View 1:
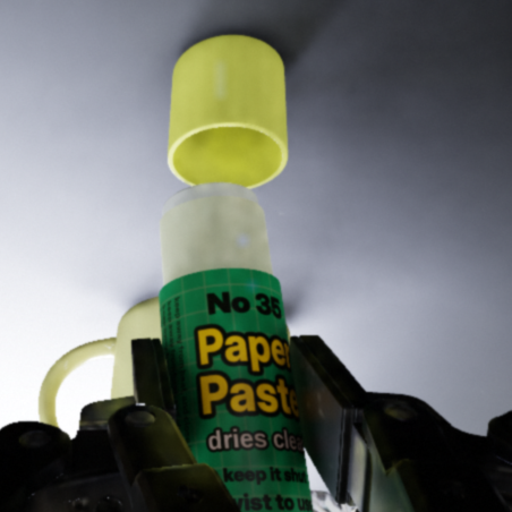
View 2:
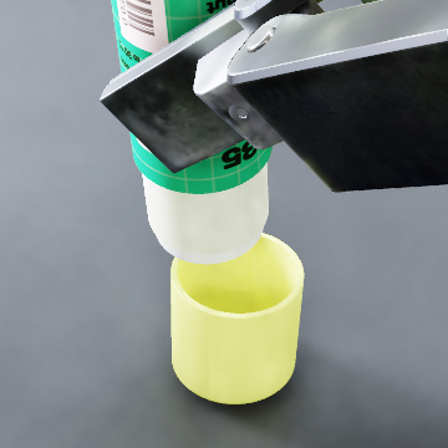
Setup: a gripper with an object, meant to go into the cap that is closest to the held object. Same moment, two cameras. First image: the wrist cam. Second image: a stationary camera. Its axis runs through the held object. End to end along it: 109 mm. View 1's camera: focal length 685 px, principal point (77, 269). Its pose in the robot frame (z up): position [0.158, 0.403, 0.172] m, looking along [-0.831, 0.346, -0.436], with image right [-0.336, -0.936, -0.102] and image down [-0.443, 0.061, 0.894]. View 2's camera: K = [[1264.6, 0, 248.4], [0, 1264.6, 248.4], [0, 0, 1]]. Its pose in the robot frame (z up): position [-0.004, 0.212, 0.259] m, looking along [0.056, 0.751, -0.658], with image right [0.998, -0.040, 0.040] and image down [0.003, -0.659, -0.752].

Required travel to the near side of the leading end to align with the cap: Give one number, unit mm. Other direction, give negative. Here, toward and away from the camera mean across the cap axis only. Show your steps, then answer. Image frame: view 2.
View 2: leading end at (209, 225), cap at (237, 271)
View 1: leading end at (209, 204), cap at (226, 160)
Let g be the gap along the axis, d the offset away from view 2's camera, and s the offset to the right in view 2
s ≈ -6.7 mm
In view 2 it looks 10.0 mm out along the axis: 0.74 g + 0.67 d + 0.01 s = 10.0
In view 1 it looks -4.4 mm across the axis (right is positive): -0.99 d - 0.11 s = -4.4
Solving: g = 8.9 mm, d = 5.2 mm
Answer: 5.2

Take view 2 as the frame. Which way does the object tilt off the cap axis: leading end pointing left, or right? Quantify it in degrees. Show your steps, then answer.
Leading end at (209, 225)
50 mm back along its center line: (194, 50)
If it were straight, that would be at (214, 35)
The difference has a component of 19.3 px left
At about 5.02 px/mm, that's 19.3 / 5.02 = 3.8 mm
Its tail end leans asin(3.8 / 50) = 4° that way, so its leading end points right
Answer: 4° right

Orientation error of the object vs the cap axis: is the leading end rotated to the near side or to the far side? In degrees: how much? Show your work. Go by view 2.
If it were straight, the object would be seen about 50° from end-on
It's seen about 44° from end-on
Its tail end leans 50 - 44 = 6° to the near side, so its leading end points to the far side
Answer: 6° to the far side

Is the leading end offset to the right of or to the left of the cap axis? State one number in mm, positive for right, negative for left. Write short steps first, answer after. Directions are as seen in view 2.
Leading end at (209, 225), cap at (237, 271)
Gap along the axis ≈ 9.0 mm
Pushed straight in, it lands at (208, 255)
Its miss has a component of 29.1 px left
Scale that way ≈ 4.35 px/mm
Offset = 29.1 / 4.35 = 6.7 mm
Answer: -6.7
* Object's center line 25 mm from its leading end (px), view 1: (218, 293)
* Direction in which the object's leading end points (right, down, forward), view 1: [-0.02, -0.92, 0.40]
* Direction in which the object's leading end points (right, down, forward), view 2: [0.04, 0.68, 0.73]
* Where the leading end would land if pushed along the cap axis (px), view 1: (210, 176)
